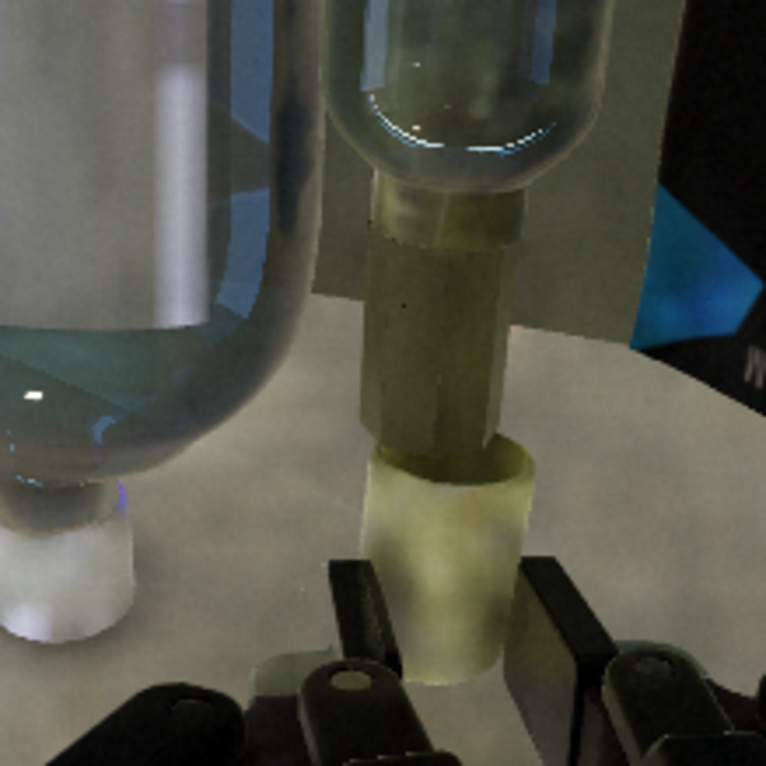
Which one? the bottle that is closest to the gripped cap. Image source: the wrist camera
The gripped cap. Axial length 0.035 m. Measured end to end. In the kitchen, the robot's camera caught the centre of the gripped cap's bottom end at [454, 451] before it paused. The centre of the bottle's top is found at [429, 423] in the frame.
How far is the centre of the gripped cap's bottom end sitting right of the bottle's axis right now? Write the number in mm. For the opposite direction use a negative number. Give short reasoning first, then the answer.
Leading end at [454, 451], bottle at [429, 423]
Gap along the axis ≈ 3.0 mm
Pushed straight on, it lands at [456, 433]
Its miss has a component of 27.7 px right
Scale that way ≈ 6.76 px/mm
Offset = 27.7 / 6.76 = 4.1 mm
Answer: 4.1

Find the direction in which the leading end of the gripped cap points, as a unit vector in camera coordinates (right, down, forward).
[0.03, -0.91, -0.42]

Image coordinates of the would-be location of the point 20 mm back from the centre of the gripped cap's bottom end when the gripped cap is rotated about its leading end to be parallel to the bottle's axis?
[443, 562]
